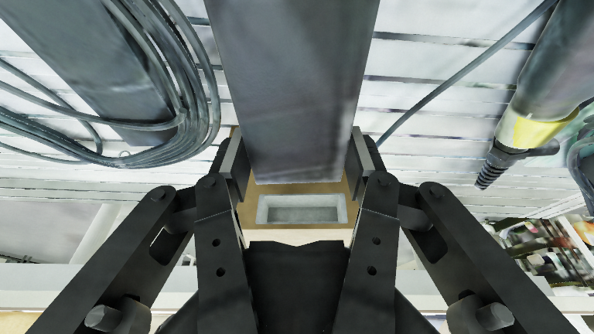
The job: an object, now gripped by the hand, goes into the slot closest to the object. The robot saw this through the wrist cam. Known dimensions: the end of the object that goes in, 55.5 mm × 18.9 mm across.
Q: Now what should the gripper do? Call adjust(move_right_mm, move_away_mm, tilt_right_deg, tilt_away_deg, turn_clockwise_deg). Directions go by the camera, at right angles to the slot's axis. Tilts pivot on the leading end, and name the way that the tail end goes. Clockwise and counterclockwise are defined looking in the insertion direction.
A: adjust(0.1, -14.8, 0, -6, 1)
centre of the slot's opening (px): [301, 208]
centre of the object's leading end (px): [298, 172]
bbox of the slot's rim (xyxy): [260, 194, 342, 222]
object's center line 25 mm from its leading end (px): [295, 145]
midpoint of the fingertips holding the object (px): [297, 143]
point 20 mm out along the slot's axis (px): [300, 195]
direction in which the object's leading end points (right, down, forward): [0.06, 0.65, 0.76]
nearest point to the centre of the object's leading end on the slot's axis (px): [299, 191]
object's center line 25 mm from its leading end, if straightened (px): [296, 148]
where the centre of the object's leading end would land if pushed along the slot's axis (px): [299, 190]
